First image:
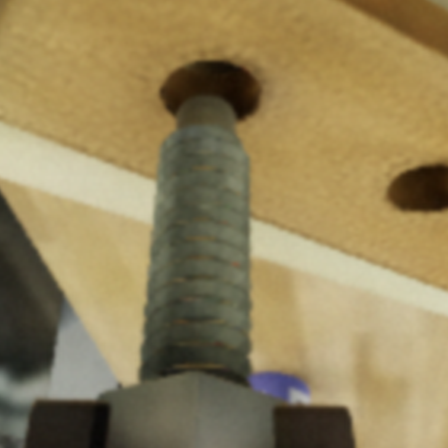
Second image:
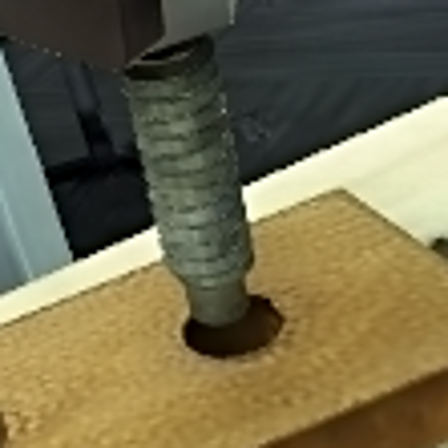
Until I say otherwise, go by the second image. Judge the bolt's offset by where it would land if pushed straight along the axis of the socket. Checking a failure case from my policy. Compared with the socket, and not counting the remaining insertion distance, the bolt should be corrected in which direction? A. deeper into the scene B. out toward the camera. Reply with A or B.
B
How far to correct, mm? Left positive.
-0.9 mm
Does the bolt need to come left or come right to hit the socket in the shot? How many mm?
Right, 0.9 mm
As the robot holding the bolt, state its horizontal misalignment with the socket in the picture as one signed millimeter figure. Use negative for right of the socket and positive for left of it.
+0.9 mm
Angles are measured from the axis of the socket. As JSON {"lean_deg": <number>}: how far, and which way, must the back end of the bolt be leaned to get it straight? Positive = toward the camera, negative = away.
{"lean_deg": -5.1}
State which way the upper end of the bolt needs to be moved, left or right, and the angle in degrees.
Left, 4.5 degrees
